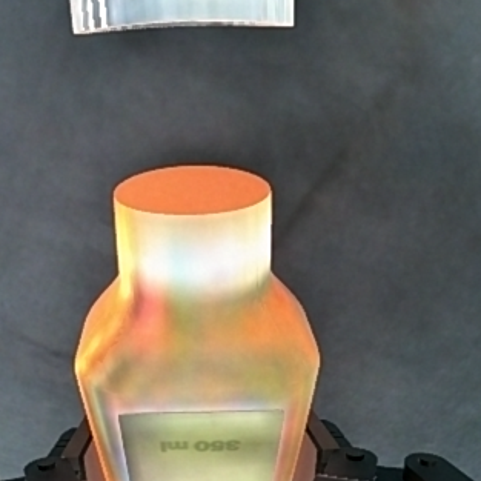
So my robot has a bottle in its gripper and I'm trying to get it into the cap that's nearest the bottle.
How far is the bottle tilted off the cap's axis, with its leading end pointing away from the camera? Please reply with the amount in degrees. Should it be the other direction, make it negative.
+1
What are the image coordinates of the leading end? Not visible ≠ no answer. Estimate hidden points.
(192,186)
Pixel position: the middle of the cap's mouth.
(183,24)
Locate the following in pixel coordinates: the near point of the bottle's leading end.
(193,215)
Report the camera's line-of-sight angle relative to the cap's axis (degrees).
89°
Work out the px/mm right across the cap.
5.4
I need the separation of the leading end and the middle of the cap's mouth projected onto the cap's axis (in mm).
34.7 mm
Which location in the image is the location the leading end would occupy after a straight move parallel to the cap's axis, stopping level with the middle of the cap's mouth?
(185,23)
